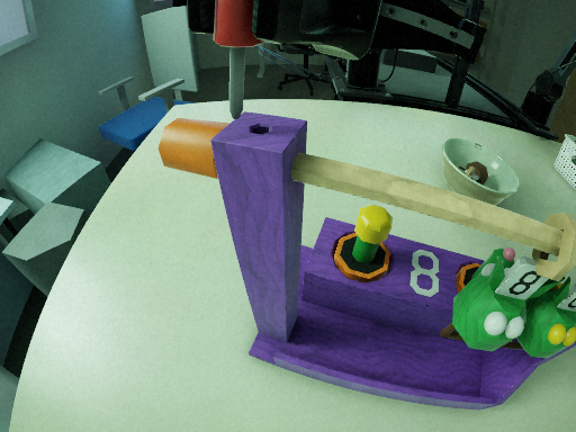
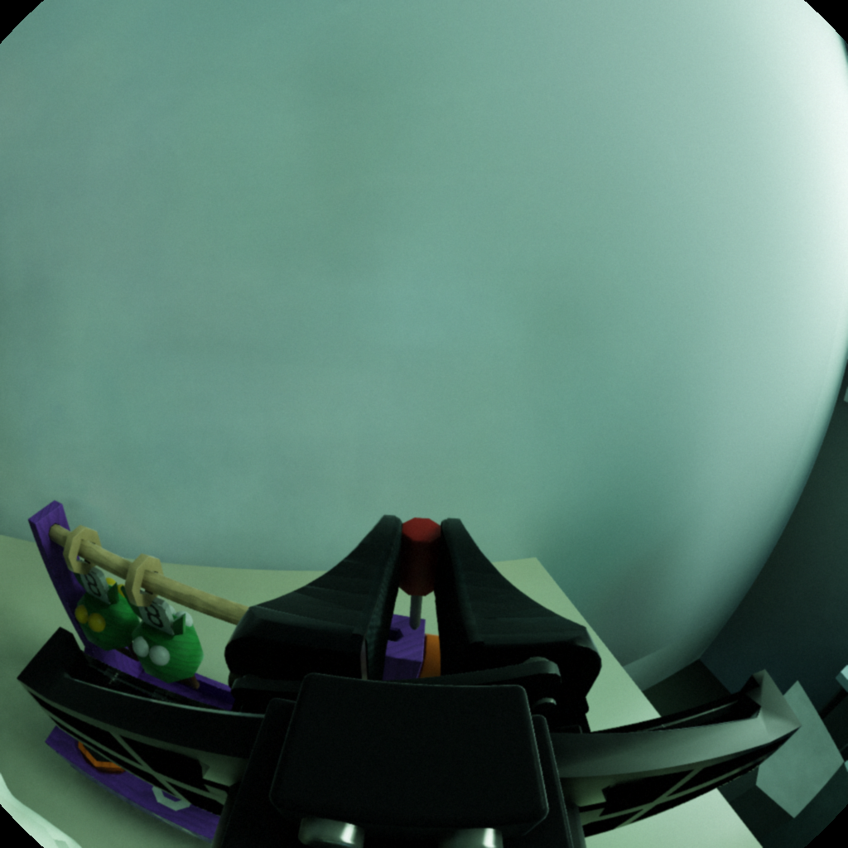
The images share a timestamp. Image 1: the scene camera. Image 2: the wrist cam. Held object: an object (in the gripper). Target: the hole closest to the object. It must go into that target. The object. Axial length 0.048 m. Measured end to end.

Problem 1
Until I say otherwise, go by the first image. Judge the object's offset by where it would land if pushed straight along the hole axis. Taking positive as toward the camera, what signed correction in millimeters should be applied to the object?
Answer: +2.1 mm

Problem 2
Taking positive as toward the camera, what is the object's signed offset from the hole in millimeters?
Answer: -2.1 mm

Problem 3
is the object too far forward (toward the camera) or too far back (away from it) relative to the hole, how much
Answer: too far back, 2.1 mm

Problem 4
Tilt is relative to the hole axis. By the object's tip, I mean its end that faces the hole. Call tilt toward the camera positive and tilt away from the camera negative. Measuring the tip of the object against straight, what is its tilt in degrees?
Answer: -2.1°

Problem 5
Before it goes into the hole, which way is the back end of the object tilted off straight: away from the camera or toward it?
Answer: The back end is tilted 2.1° toward the camera.

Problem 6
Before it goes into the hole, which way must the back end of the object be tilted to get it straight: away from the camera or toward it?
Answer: The back end must be tilted 2.1° away from the camera.

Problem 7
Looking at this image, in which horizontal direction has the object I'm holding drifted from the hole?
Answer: To the left.

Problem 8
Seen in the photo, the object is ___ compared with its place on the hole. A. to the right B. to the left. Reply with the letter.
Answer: B

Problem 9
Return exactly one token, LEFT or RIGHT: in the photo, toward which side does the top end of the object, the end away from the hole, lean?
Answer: RIGHT
